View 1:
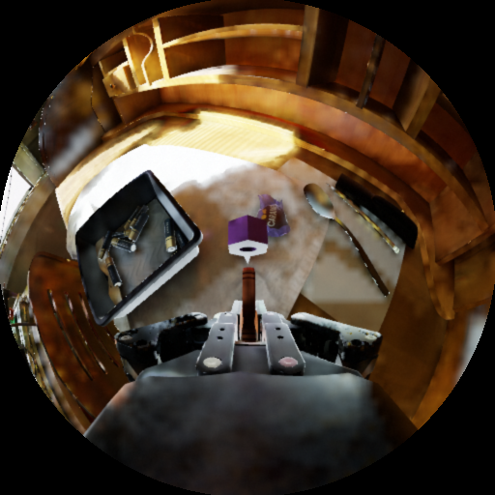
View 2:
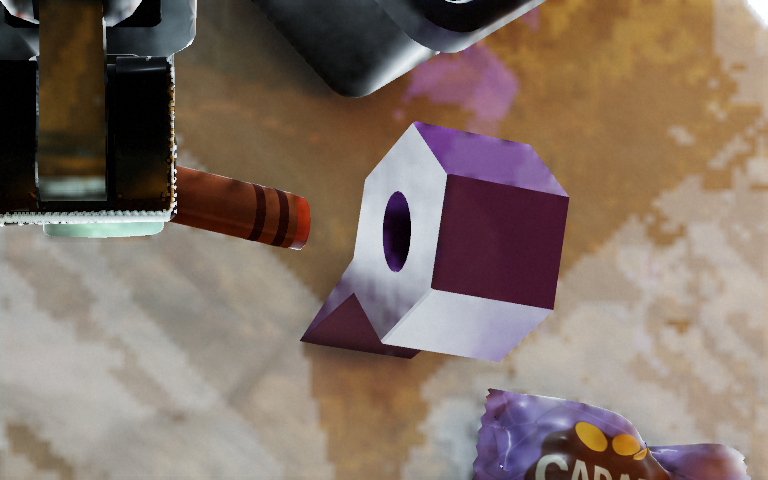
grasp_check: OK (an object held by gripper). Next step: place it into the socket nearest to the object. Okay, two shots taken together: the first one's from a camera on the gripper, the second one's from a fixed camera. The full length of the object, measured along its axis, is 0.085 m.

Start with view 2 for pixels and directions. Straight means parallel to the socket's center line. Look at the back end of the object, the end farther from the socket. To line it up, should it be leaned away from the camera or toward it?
Away
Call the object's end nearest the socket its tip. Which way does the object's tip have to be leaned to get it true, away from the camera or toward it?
Toward
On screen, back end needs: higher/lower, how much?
Lower, 3°
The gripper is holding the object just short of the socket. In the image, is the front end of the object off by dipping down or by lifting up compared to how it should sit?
down
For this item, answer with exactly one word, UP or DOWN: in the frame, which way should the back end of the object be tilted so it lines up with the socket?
DOWN
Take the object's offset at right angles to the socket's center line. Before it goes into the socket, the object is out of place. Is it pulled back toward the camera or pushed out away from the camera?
Pushed out
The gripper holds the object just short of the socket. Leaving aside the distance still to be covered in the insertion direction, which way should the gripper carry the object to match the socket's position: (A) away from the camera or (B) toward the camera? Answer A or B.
B
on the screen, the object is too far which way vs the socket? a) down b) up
a
